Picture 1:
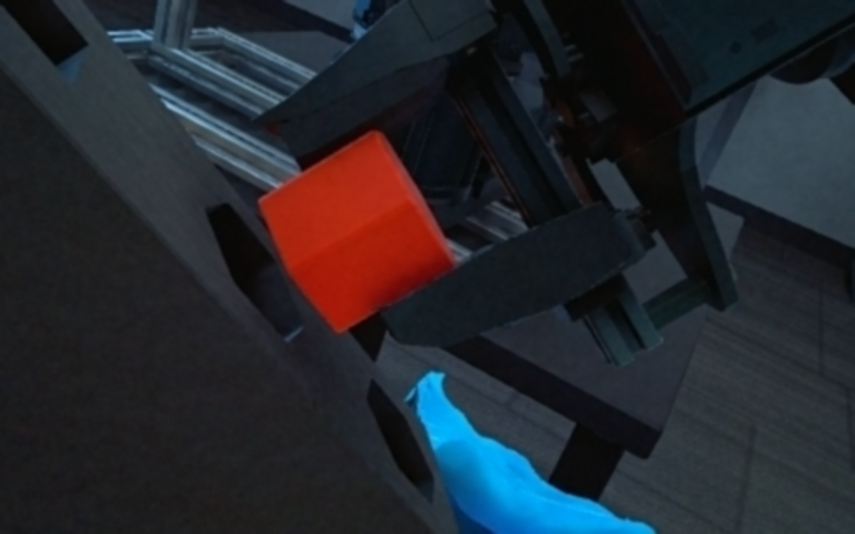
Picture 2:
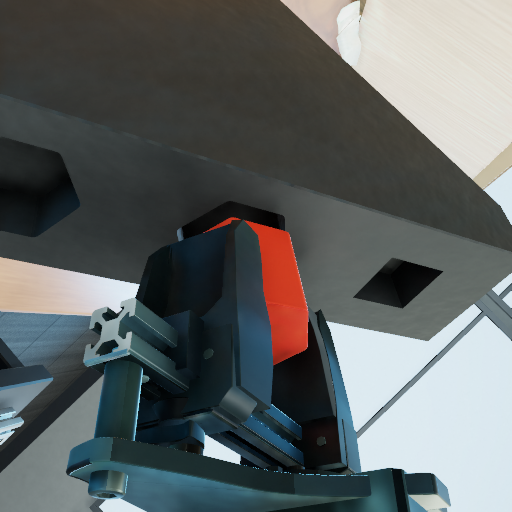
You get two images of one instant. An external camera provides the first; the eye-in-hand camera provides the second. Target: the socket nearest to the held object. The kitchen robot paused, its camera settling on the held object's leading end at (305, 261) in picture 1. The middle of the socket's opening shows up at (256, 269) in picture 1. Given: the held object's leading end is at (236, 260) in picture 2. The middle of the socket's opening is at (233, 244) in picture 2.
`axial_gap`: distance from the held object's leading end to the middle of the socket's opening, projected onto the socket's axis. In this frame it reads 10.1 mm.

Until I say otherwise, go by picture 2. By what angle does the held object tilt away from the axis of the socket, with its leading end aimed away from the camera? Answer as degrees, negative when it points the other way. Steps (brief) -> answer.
If it were straight, the held object would be seen about 50° from end-on
It's seen about 49° from end-on
Its tail end leans 50 - 49 = 1° toward the camera, so its leading end points away from the camera
Answer: 1
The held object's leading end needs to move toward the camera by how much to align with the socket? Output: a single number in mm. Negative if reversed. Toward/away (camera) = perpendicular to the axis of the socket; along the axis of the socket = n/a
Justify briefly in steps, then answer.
Picture 2: leading end at (236, 260), socket at (233, 244)
Picture 1: leading end at (305, 261), socket at (256, 269)
Let g be the gap along the axis, d the offset away from picture 2's camera, and s the offset to the right in picture 2
s ≈ 0.1 mm
In picture 2 it looks 4.6 mm out along the axis: 0.75 g + 0.66 d = 4.6
In picture 1 it looks 3.8 mm across the axis (down is positive): -0.86 d - 0.51 s = 3.8
Solving: g = 10.1 mm, d = -4.5 mm
Answer: -4.5
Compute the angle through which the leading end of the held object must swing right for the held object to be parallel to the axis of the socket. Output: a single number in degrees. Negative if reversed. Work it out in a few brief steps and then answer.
Leading end at (236, 260)
10 mm back along its center line: (240, 288)
If it were straight, that would be at (240, 289)
The difference has a component of 0.3 px right
At about 3.74 px/mm, that's 0.3 / 3.74 = 0.1 mm
Its tail end leans asin(0.1 / 10) = 1° that way, so its leading end points left
Answer: 1
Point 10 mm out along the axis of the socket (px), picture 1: (297, 244)
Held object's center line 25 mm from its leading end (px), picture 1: (410, 199)
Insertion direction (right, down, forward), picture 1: [-0.86, 0.51, 0.08]
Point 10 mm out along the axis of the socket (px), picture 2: (237, 270)
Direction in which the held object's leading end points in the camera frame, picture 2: [-0.14, -0.75, 0.65]
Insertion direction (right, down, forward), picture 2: [-0.13, -0.76, 0.64]
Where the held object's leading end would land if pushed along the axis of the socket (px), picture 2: (232, 234)
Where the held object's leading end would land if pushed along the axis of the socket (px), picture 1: (263, 286)
